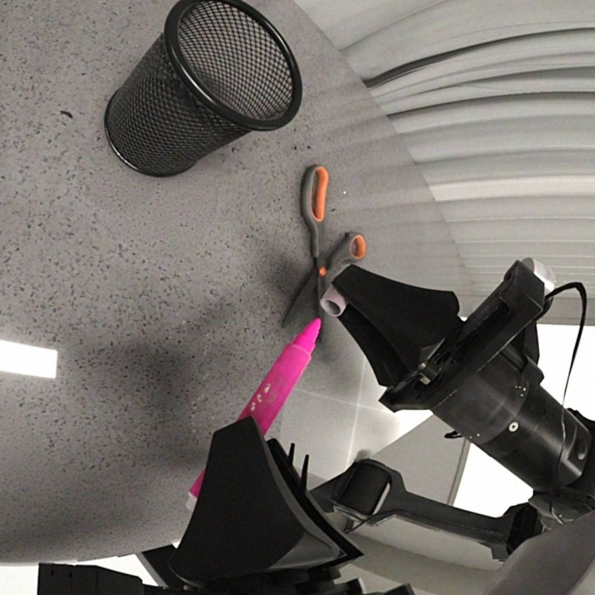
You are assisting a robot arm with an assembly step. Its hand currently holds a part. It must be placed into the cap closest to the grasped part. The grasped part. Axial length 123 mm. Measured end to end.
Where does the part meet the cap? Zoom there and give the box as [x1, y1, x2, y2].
[260, 270, 360, 370]
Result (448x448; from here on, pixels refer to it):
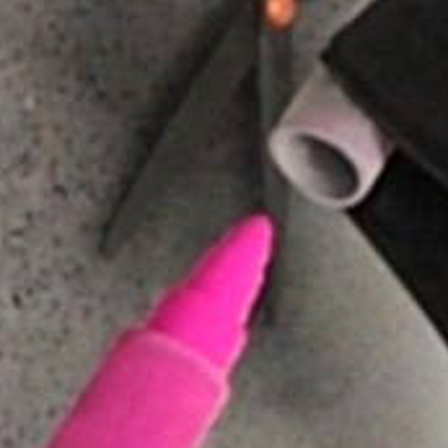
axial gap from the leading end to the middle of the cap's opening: 0.0107 m
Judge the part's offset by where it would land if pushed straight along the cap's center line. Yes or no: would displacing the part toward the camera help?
Yes
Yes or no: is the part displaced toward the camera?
No
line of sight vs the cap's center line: 55 deg
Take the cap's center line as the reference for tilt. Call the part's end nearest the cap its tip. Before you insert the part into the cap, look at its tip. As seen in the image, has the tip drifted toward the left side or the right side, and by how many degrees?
The left side, 2 degrees
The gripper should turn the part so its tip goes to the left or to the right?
So the tip goes to the right.
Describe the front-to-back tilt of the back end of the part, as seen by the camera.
Leaning toward the camera
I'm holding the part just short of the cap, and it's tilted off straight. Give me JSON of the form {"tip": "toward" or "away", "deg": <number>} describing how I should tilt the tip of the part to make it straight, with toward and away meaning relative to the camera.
{"tip": "toward", "deg": 2}
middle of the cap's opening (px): [318, 167]
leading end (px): [262, 219]
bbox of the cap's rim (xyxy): [278, 133, 360, 200]
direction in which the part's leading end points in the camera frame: [0.47, -0.68, 0.57]
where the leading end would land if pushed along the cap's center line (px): [300, 163]
